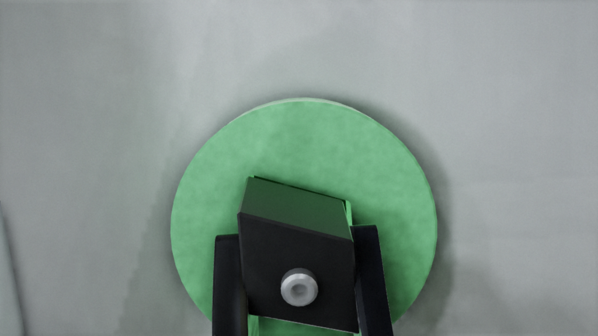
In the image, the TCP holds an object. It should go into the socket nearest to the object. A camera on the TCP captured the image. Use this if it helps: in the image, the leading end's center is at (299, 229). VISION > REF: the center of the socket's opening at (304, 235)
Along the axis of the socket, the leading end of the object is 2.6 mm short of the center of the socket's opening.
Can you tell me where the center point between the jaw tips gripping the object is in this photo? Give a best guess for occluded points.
(299, 245)
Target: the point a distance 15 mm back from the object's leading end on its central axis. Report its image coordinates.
(300, 255)
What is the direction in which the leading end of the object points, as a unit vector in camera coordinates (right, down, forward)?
[-0.01, -0.30, 0.95]
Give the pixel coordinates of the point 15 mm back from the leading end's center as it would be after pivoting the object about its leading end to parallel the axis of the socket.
(300, 248)
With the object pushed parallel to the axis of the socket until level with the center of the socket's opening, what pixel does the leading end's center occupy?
(299, 226)
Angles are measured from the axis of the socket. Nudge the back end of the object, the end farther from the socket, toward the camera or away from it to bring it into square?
Toward the camera
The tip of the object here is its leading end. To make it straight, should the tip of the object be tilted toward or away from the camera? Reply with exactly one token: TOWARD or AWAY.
AWAY
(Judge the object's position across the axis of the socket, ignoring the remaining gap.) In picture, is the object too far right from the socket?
No
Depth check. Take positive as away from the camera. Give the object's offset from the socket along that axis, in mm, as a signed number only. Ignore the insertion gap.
-2.6
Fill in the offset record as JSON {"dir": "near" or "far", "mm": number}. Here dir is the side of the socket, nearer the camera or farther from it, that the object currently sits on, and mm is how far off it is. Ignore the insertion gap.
{"dir": "near", "mm": 2.6}
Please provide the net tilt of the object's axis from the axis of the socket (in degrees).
7
